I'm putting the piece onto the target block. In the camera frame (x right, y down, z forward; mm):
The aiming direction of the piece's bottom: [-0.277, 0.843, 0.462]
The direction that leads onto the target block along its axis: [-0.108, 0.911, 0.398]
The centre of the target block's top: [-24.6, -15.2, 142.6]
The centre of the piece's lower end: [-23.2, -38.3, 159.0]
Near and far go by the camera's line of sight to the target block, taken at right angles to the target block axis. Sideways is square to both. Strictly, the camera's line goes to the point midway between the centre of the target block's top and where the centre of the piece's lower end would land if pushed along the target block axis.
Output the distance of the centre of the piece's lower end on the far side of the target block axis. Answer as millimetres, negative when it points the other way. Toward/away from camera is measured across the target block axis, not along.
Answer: +24.1
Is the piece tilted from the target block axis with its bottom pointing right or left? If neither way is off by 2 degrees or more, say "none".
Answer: Left
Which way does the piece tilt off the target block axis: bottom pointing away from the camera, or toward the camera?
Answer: Away
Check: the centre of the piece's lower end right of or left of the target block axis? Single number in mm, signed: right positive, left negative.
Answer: +3.0
